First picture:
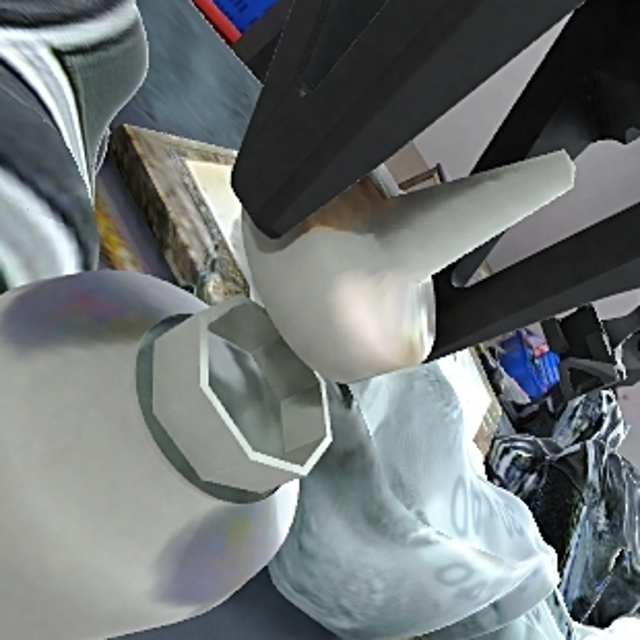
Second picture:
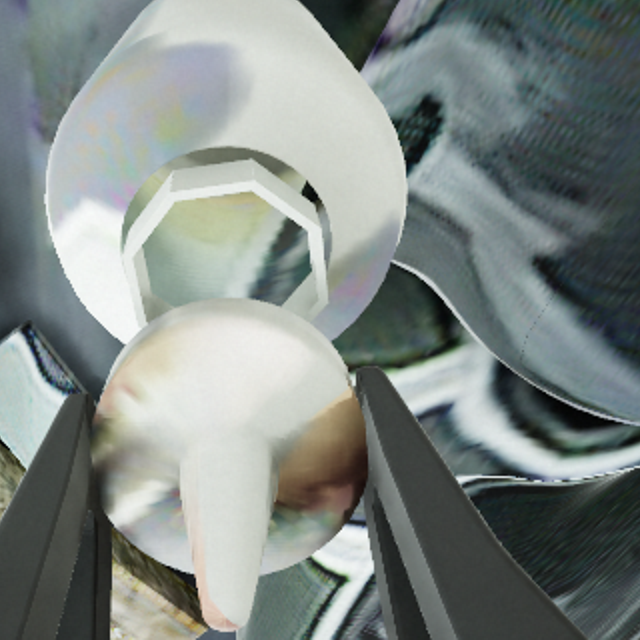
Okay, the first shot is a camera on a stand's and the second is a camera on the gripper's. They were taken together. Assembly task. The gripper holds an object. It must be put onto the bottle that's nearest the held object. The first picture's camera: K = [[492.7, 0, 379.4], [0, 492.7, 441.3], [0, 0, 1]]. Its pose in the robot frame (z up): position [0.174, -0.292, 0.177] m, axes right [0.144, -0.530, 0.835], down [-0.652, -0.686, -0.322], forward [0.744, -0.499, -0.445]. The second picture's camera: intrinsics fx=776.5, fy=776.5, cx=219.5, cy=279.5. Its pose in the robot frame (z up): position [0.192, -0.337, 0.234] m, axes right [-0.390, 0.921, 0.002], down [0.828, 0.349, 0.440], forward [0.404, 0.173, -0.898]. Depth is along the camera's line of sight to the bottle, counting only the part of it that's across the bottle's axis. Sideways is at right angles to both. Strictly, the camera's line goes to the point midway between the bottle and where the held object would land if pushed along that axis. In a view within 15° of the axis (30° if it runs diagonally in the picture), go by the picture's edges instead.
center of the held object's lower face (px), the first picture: [320, 278]
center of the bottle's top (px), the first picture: [273, 383]
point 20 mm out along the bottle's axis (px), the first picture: [375, 331]
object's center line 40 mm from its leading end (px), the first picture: [562, 171]
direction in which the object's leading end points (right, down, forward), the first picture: [-0.85, 0.19, 0.50]
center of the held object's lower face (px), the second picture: [229, 414]
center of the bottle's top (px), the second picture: [227, 279]
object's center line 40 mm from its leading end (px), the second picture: [226, 606]
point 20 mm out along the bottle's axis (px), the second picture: [228, 349]
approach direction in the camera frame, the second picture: [0.00, -0.44, 0.90]
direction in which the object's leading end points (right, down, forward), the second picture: [0.02, -0.31, 0.95]
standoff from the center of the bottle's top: 10 mm
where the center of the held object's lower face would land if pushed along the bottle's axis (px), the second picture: [228, 376]
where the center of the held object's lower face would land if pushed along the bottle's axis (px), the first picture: [275, 305]
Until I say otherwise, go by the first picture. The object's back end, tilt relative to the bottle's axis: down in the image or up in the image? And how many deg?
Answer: down, 6°
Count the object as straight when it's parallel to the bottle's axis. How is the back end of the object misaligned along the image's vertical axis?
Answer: Tilted down
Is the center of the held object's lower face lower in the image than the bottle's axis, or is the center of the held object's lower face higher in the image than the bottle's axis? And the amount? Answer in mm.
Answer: higher, 11 mm
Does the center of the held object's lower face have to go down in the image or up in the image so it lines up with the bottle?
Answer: down
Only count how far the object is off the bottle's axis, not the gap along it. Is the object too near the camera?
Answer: No
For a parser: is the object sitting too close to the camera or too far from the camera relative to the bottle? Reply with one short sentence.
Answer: It is too far from the camera.
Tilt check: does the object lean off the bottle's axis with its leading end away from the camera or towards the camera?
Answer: away
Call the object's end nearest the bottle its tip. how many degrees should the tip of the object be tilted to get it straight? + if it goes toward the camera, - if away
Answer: +6°
